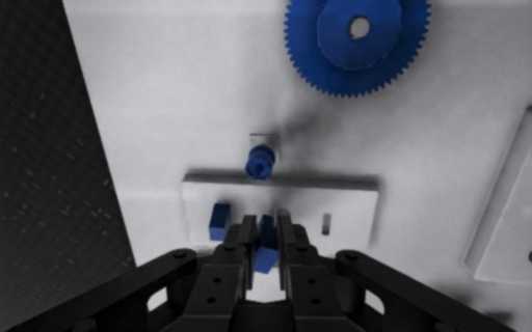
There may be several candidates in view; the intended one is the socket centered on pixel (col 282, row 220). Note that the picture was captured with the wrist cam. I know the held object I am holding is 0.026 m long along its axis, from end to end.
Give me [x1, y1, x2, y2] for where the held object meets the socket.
[210, 170, 320, 280]
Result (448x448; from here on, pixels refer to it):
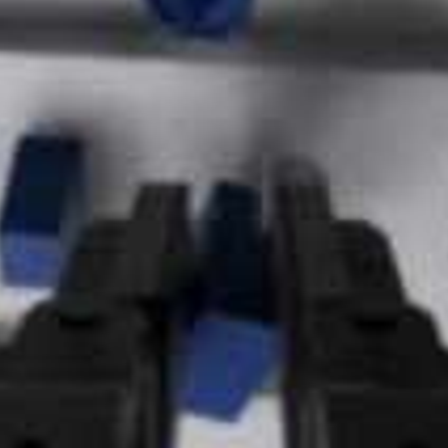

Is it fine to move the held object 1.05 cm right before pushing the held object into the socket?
No. Swing the held object's tail end 6° left and 8° towards the camera, pivoting on its leading end. Then make that move, and guide it straight in.
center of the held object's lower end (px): (222, 223)
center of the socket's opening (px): (295, 205)
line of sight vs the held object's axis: 47°
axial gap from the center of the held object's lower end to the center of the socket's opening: 0.64 cm
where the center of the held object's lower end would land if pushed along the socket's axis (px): (227, 196)
